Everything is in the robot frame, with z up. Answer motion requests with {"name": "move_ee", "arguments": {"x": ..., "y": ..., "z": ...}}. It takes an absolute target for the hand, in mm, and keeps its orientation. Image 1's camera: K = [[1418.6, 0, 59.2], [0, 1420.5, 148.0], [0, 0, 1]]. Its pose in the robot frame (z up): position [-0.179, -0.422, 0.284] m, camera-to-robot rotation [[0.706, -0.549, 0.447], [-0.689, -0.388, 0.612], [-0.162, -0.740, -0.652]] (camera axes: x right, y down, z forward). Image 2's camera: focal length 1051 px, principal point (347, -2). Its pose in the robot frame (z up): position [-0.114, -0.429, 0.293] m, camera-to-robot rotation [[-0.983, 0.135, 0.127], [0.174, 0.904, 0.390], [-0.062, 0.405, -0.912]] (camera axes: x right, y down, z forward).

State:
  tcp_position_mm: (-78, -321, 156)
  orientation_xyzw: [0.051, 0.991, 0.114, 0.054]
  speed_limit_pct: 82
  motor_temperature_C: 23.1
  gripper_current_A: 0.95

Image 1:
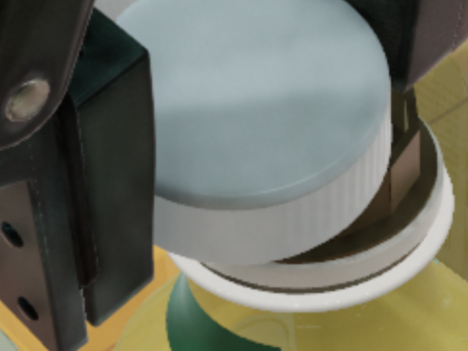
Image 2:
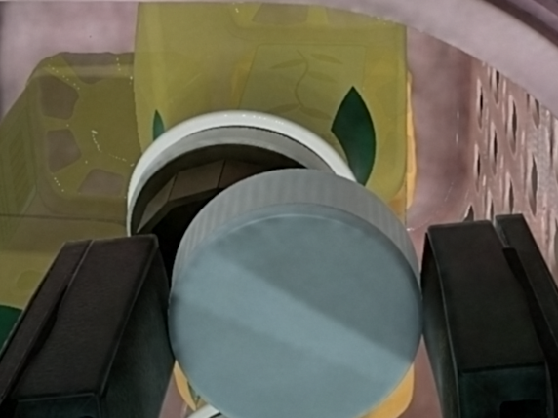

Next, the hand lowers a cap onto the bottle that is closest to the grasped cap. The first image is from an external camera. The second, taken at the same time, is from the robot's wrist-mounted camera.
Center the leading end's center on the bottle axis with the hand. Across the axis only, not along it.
{"name": "move_ee", "arguments": {"x": -67, "y": -321, "z": 156}}
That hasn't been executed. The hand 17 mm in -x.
{"name": "move_ee", "arguments": {"x": -95, "y": -321, "z": 156}}
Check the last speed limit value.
82%
